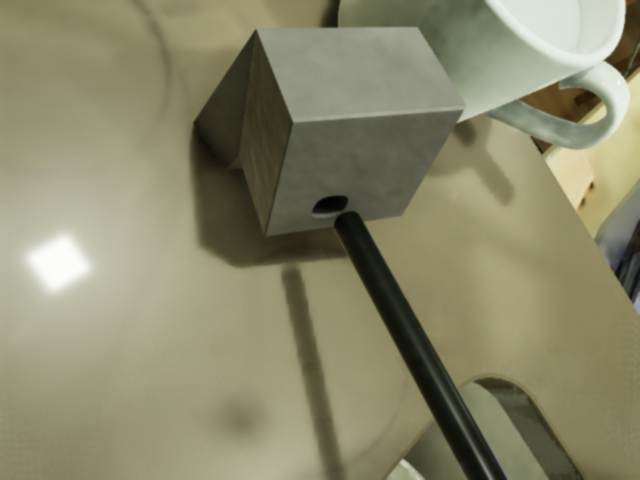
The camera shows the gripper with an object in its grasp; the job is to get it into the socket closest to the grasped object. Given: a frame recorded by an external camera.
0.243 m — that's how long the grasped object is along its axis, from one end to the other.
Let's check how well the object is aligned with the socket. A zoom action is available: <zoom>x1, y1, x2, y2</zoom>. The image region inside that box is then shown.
<zoom>290, 150, 430, 290</zoom>
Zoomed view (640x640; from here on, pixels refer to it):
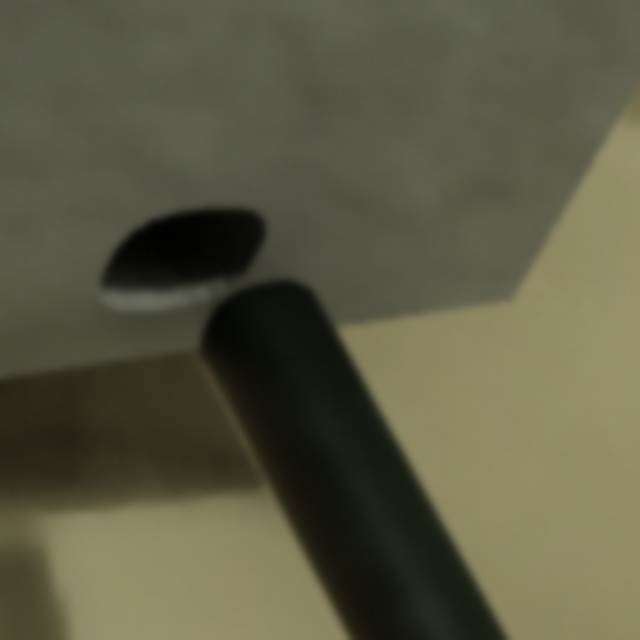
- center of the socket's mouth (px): [182, 260]
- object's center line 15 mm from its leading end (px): [354, 504]
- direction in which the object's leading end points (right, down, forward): [-0.40, -0.80, 0.45]
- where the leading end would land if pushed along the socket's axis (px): [233, 274]
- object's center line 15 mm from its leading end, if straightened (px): [331, 512]
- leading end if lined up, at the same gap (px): [196, 295]

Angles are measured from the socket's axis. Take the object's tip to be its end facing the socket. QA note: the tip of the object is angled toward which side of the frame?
Left

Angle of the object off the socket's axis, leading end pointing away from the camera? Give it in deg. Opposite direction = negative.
-1

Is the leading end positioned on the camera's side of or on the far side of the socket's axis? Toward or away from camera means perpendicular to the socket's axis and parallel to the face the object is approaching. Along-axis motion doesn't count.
far side

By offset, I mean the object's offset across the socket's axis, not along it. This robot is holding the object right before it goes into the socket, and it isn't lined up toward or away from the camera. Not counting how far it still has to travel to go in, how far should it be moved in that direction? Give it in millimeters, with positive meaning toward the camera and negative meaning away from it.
+3.9 mm
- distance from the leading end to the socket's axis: 4.7 mm
